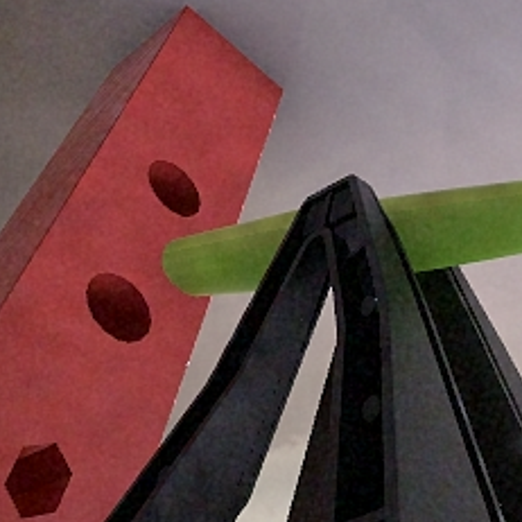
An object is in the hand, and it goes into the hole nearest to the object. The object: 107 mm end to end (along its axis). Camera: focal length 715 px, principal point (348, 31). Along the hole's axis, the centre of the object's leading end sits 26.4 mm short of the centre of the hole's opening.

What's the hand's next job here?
Swing the object's tail end 11.4° toward the top of the picture and 10.3° further from the camera, pivoting on its leading end. Then guide it straight in.
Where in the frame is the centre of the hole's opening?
(119, 307)
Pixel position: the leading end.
(180, 268)
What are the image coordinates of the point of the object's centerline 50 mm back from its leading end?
(323, 246)
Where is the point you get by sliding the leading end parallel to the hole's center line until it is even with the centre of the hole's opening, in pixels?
(118, 304)
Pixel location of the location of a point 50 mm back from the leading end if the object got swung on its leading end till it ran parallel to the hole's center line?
(328, 184)
